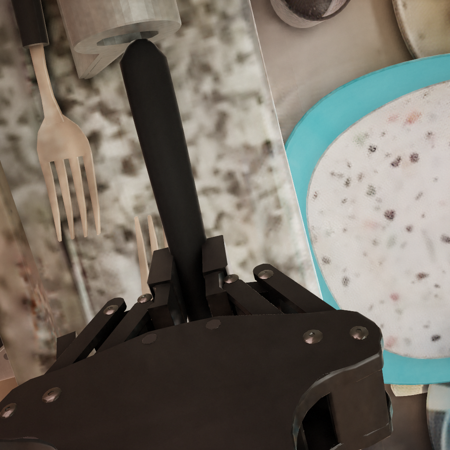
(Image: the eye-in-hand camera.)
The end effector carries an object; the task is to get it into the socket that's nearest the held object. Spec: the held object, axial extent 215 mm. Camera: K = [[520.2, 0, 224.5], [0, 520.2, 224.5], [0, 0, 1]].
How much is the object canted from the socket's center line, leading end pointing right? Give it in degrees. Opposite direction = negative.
1
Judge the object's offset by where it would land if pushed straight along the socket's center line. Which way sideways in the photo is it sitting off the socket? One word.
right
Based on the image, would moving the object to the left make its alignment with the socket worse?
No
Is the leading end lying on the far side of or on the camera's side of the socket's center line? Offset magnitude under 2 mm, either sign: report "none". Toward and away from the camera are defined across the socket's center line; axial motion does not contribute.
far side
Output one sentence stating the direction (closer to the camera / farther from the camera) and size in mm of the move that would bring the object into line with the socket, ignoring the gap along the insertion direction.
Move it 4.3 mm closer to the camera.
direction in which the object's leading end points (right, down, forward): [-0.24, -0.97, 0.07]
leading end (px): (139, 44)
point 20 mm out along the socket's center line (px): (144, 98)
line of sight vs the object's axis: 65 deg
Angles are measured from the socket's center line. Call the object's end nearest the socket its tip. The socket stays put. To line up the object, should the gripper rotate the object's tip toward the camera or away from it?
Rotate the tip 14° toward the camera.
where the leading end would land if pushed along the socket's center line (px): (137, 39)
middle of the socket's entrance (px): (128, 38)
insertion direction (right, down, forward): [-0.24, -0.96, -0.16]
